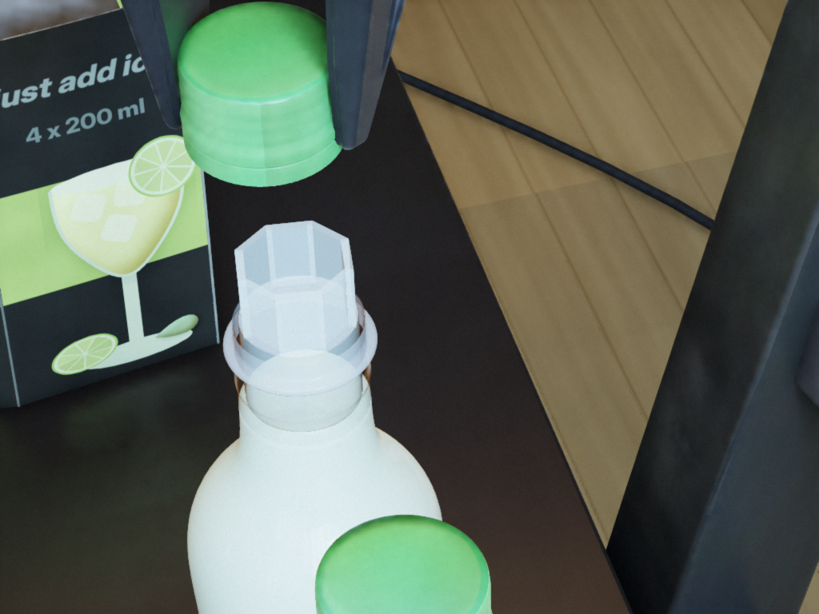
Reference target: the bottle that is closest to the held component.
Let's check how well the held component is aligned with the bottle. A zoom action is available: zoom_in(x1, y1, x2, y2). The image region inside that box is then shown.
zoom_in(30, 0, 490, 460)
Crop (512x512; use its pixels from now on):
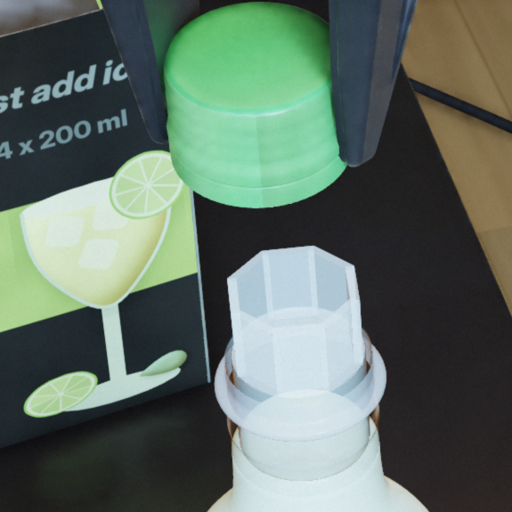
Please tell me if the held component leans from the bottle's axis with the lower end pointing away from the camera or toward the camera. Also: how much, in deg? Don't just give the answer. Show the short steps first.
If it were straight, the held component would be seen about 52° from end-on
It's seen about 49° from end-on
Its upper end leans 52 - 49 = 3° toward the camera, so its lower end points away from the camera
So: Away, 3 degrees
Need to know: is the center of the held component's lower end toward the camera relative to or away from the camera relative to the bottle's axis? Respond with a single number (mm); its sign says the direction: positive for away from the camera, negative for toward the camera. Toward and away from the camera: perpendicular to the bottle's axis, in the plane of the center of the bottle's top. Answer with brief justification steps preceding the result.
Lower end at (261,147), bottle at (292,289)
Gap along the axis ≈ 29.3 mm
Pushed straight on, it lands at (276,303)
Its miss has a component of 12.7 px toward the camera
Scale that way ≈ 4.43 px/mm
Offset = 12.7 / 4.43 = 2.9 mm
So: -2.9
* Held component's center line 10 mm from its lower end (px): (257,92)
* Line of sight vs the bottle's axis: 49 degrees
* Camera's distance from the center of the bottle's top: 37.2 cm
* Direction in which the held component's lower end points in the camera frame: [0.02, 0.70, 0.71]
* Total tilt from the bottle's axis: 3 degrees
